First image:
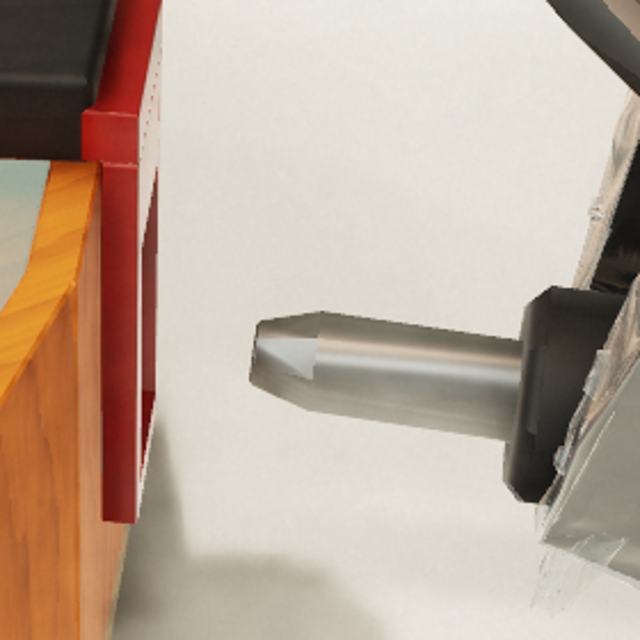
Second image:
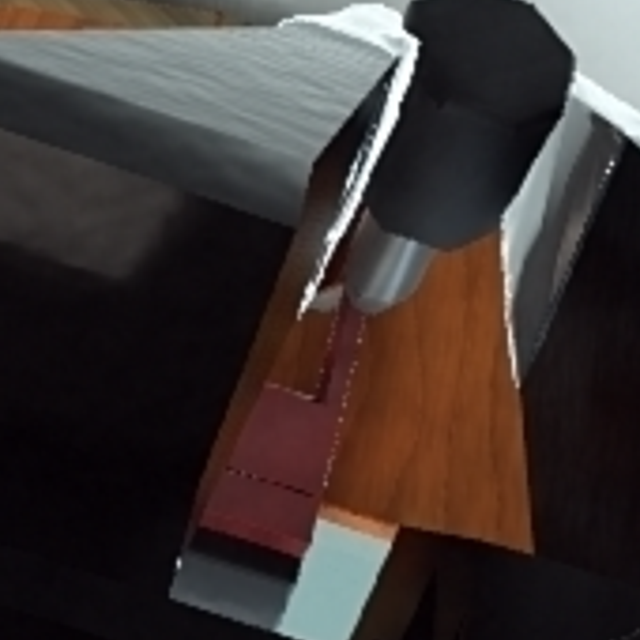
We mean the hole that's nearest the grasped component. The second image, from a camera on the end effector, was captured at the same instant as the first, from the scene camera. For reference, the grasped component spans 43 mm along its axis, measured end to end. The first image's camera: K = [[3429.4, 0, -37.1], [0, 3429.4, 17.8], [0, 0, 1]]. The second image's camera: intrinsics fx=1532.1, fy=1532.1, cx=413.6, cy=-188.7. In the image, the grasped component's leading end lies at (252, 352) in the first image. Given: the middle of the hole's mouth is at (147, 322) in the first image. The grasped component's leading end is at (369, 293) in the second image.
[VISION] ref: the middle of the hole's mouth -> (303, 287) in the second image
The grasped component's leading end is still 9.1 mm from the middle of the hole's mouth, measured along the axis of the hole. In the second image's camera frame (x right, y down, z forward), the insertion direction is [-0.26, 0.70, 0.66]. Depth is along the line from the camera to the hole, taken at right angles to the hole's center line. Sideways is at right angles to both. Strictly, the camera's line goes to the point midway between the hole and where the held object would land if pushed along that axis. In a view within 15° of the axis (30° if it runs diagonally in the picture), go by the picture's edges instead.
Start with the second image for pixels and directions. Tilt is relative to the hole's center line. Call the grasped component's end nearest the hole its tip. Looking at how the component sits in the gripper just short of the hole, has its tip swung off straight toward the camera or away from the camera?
Its tip has swung 4° toward the camera.
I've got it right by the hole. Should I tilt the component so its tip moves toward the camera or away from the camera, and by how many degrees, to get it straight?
Tip away from the camera, 4°
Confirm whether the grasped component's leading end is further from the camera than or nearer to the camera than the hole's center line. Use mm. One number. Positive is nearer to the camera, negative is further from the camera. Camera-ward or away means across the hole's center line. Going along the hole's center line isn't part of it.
3
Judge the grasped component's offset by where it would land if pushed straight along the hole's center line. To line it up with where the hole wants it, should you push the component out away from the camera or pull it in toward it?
Push out
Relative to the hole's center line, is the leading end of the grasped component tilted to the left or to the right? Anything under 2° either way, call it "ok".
ok
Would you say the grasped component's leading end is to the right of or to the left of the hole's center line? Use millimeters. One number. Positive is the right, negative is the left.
7
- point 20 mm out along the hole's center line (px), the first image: (391, 343)
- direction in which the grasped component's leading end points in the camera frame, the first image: [-0.98, -0.14, 0.11]
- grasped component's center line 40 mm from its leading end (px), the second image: (484, 64)
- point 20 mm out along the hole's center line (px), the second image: (342, 195)
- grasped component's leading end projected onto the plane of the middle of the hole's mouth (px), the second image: (350, 332)
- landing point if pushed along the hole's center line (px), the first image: (139, 342)
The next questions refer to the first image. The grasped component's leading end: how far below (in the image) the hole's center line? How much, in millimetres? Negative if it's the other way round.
2
